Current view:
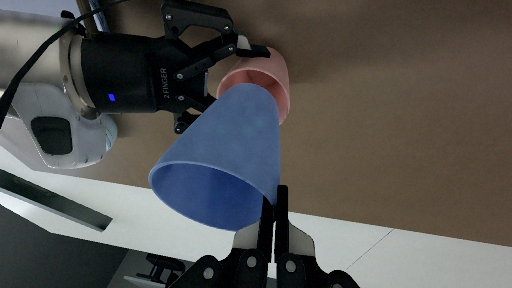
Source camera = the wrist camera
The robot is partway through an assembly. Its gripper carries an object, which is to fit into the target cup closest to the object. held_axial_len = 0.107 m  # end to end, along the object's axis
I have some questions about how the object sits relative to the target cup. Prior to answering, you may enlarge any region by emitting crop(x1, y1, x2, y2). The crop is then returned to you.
crop(130, 0, 370, 240)
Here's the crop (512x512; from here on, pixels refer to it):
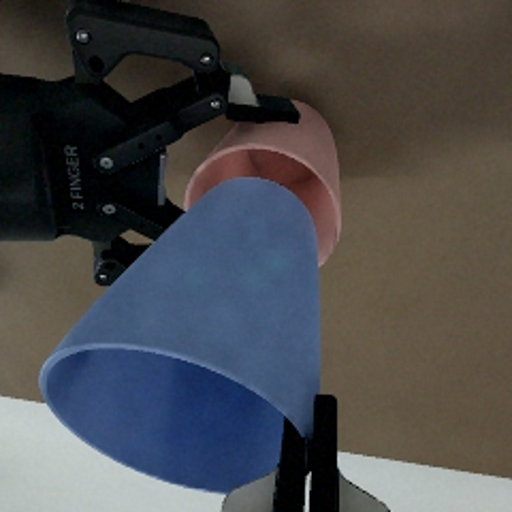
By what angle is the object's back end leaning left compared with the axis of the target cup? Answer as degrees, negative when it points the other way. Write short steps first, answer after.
Leading end at (256, 229)
50 mm back along its center line: (227, 303)
If it were straight, that would be at (232, 301)
The difference has a component of 3.5 px left
At about 2.6 px/mm, that's 3.5 / 2.6 = 1.3 mm
Its back end leans asin(1.3 / 50) = 1° that way, so its leading end points right
=> 1
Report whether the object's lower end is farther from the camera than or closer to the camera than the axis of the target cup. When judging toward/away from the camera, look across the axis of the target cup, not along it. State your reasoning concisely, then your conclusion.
Leading end at (256, 229), target cup at (261, 222)
Gap along the axis ≈ 13.7 mm
Pushed straight in, it lands at (262, 214)
Its miss has a component of 7.9 px closer to the camera
Scale that way ≈ 1.71 px/mm
Offset = 7.9 / 1.71 = 4.6 mm
=> closer
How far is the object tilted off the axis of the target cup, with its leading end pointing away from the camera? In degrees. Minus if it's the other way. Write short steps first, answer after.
If it were straight, the object would be seen about 35° from end-on
It's seen about 37° from end-on
Its back end leans 37 - 35 = 2° farther from the camera, so its leading end points closer to the camera
=> -2
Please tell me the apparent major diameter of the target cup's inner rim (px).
151
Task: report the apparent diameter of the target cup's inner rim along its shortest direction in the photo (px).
127
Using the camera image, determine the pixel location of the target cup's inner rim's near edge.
(284, 154)
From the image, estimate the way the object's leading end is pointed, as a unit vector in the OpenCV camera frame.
[0.21, -0.70, 0.69]
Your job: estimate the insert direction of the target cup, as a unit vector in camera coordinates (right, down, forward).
[0.17, -0.68, 0.71]
